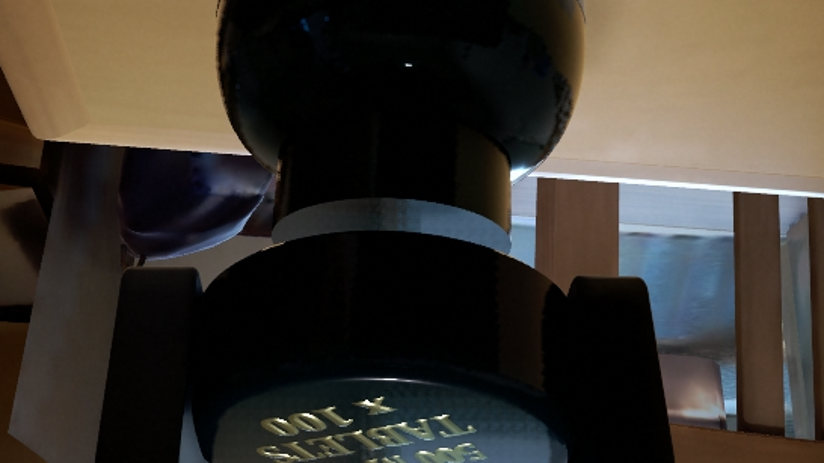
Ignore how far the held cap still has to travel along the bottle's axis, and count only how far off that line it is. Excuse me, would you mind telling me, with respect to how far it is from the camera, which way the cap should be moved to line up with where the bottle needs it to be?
Farther from the camera
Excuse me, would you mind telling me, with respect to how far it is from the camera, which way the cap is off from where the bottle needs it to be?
Too near the camera
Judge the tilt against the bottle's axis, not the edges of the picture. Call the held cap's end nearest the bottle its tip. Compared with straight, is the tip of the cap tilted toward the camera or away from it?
The tip is tilted 10° away from the camera.
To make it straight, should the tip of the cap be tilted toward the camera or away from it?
The tip should be tilted 10° toward the camera.
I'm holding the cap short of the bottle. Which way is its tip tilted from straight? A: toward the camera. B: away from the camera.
B
